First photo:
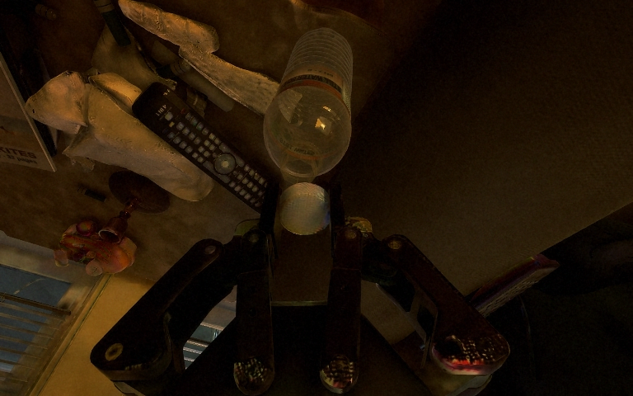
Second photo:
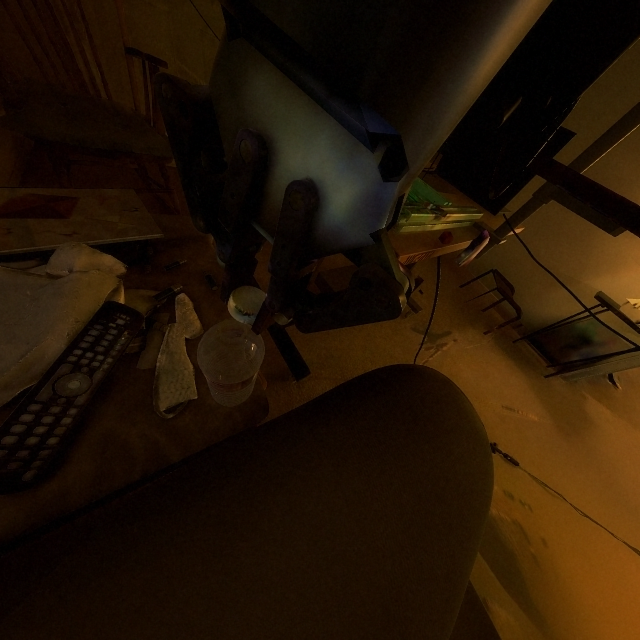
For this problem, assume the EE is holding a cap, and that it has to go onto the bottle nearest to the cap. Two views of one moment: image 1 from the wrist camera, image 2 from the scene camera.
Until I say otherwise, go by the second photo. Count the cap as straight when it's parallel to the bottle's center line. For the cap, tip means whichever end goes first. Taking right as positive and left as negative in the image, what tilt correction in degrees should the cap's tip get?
11°
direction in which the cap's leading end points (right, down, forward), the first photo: [-0.01, -0.59, 0.81]
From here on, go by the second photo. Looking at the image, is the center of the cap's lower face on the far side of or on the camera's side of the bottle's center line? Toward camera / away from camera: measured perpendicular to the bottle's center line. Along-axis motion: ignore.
camera's side
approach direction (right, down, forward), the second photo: [-0.34, 0.54, 0.76]
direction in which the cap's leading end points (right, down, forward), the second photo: [-0.51, 0.54, 0.67]
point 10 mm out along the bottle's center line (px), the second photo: x=232, y=322
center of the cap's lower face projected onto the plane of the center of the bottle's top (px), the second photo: x=246, y=331
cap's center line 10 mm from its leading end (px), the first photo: x=304, y=215
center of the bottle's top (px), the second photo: x=232, y=328
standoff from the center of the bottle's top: 34.3 mm
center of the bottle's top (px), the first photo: x=298, y=172
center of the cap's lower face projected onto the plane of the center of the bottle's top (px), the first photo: x=312, y=165
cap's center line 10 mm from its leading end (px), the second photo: x=252, y=300
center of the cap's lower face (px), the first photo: x=305, y=204
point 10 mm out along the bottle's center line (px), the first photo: x=296, y=182
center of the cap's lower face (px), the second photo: x=248, y=308
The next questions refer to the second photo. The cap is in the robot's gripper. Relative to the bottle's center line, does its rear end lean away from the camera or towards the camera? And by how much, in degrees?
away, 1 deg
